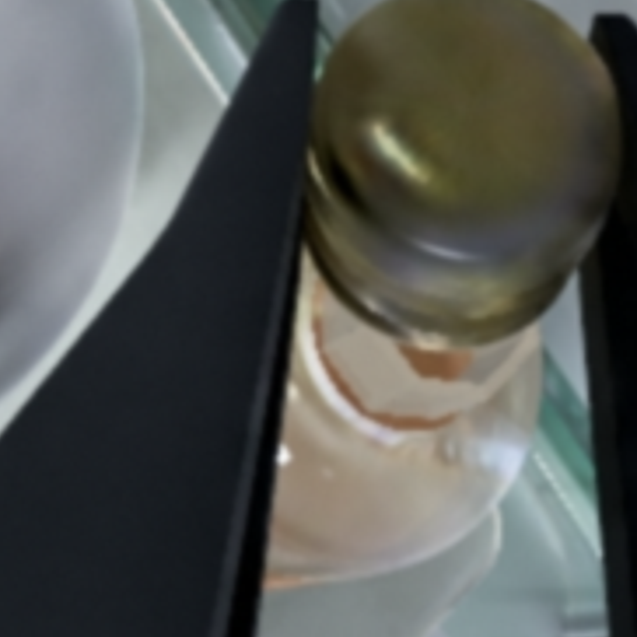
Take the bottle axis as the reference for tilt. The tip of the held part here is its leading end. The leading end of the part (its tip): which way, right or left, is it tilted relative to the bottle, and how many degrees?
Right, 14.9°

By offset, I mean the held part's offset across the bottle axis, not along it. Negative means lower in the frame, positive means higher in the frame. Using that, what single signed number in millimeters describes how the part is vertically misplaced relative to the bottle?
+3.0 mm

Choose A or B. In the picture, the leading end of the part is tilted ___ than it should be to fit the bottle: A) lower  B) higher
A

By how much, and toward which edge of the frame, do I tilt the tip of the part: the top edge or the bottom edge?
6.1° toward the top edge

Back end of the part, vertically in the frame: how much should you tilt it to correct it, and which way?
6.1°, down

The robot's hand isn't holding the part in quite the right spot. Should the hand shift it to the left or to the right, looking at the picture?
It should shift it to the right.

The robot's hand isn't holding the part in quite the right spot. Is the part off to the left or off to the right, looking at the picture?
It's off to the left.

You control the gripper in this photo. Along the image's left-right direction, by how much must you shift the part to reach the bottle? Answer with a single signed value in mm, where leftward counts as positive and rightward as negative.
-9.9 mm
